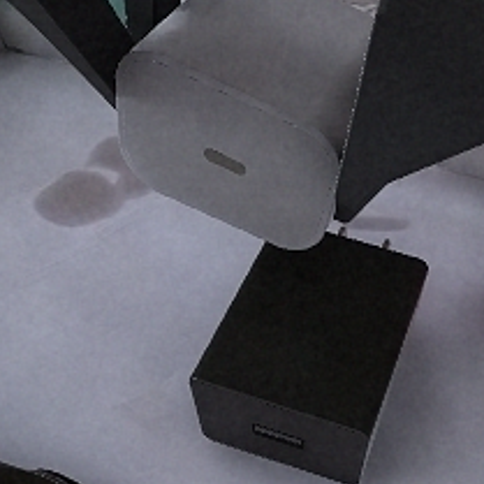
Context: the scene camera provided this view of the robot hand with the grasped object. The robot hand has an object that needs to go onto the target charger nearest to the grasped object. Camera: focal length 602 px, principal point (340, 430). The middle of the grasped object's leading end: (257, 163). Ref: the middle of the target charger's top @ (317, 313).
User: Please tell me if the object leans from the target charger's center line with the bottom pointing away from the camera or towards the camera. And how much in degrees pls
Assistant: 0 degrees

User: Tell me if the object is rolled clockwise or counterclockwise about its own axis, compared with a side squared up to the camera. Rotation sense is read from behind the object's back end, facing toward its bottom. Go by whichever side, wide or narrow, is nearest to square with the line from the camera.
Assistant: clockwise
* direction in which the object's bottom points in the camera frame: [-0.26, 0.47, 0.84]
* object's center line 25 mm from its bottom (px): (276, 51)
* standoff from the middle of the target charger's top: 17.0 mm

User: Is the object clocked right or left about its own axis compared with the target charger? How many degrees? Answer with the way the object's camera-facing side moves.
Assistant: 0 degrees
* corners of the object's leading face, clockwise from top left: (222, 84), (356, 147), (297, 256), (137, 184)
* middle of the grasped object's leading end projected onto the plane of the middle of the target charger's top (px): (260, 223)

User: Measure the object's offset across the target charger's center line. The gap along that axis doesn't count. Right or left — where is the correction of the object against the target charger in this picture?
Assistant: Right

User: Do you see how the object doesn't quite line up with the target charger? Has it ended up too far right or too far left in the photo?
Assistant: It's ended up too far left.

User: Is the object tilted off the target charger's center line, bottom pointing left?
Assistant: yes

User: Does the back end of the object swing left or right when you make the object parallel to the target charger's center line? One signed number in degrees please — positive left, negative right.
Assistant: 11

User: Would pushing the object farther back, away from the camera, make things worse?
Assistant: Yes

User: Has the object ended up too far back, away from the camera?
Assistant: Yes
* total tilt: 11 degrees
